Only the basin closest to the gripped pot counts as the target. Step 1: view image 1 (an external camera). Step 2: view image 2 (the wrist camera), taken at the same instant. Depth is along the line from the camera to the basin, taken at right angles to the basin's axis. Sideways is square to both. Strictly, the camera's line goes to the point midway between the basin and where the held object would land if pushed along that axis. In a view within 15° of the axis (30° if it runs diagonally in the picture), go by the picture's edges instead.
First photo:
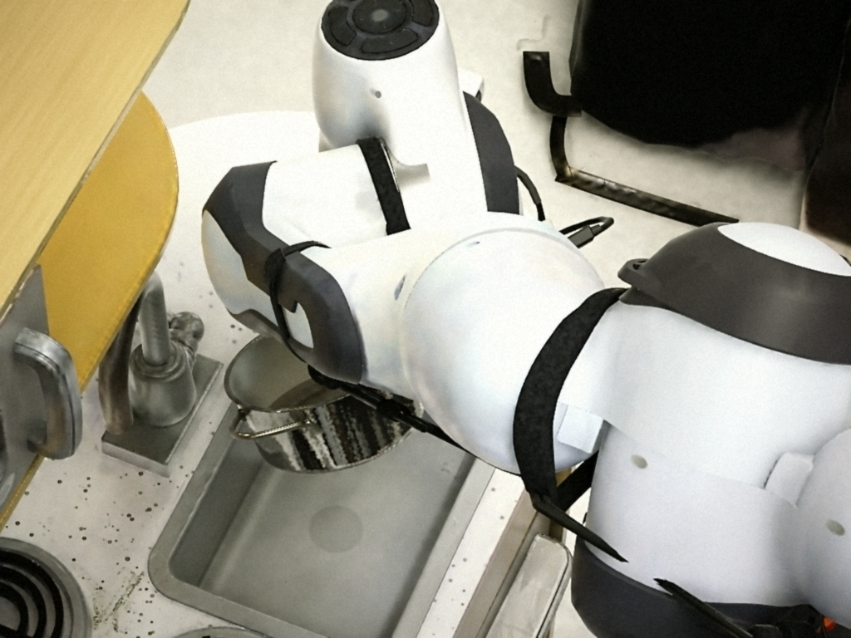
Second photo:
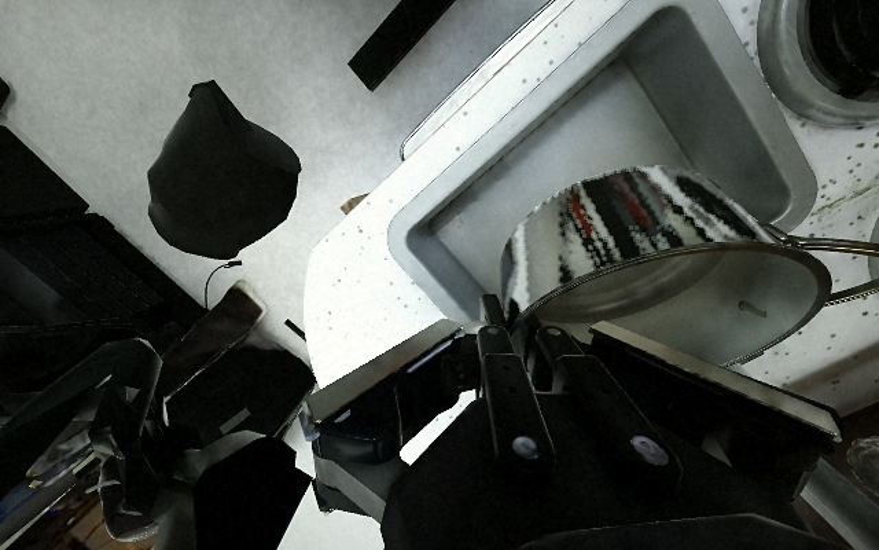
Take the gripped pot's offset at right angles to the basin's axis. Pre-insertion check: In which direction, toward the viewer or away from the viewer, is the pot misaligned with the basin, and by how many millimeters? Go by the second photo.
Toward the viewer, 4 mm
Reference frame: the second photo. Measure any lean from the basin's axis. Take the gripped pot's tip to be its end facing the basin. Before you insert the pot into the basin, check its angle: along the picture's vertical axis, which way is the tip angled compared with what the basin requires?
Up
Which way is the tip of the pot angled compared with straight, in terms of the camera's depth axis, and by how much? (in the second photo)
Toward the camera, 22°
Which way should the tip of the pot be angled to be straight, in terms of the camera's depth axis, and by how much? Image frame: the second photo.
Away from the camera, 22°
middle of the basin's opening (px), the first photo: (338, 480)
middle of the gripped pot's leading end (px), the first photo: (345, 431)
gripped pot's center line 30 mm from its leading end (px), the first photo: (332, 394)
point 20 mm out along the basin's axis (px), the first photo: (338, 465)
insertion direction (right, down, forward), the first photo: [-0.03, 0.56, 0.83]
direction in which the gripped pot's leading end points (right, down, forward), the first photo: [0.29, 0.84, 0.46]
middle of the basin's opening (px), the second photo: (585, 223)
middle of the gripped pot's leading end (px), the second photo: (599, 248)
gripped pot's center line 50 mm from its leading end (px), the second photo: (631, 323)
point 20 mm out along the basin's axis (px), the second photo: (595, 228)
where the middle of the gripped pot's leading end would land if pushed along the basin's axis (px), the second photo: (573, 230)
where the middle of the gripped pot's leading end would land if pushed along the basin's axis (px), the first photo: (345, 470)
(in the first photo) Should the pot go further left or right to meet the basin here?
left
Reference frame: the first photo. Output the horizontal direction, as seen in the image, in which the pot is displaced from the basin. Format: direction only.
right
